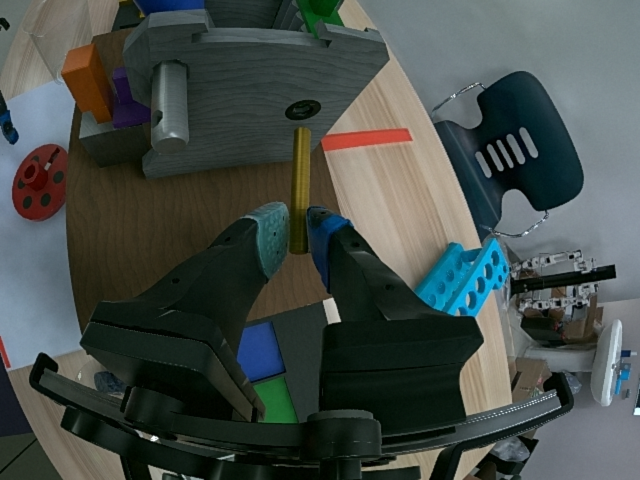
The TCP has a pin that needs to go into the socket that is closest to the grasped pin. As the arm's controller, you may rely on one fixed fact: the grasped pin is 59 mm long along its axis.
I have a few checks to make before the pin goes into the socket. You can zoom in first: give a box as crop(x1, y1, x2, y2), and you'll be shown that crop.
crop(250, 60, 380, 190)
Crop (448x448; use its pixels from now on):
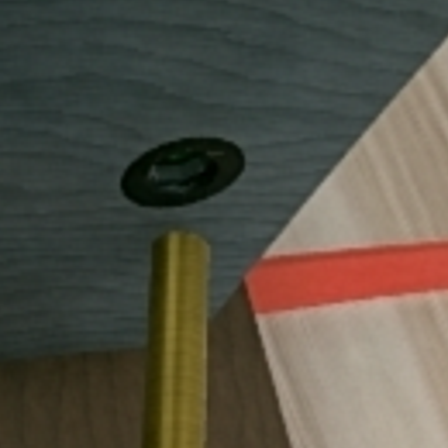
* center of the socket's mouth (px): (183, 173)
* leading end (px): (180, 245)
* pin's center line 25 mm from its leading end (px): (174, 402)
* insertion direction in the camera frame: [-0.22, -0.97, 0.10]
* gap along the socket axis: 9.3 mm
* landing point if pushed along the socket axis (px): (167, 191)
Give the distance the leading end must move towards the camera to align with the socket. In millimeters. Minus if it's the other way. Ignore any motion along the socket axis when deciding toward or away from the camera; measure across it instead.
+3.8
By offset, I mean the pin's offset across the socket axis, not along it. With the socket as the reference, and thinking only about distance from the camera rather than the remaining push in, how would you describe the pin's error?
Further from the camera than the target
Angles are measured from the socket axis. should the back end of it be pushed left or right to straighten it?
right
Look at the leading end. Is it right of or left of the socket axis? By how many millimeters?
left, 2.8 mm
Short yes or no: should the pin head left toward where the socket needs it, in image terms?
No
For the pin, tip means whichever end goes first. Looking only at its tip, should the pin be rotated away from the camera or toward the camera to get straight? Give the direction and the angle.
Toward the camera, 8°
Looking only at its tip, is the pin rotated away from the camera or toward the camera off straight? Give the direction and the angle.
Away from the camera, 8°
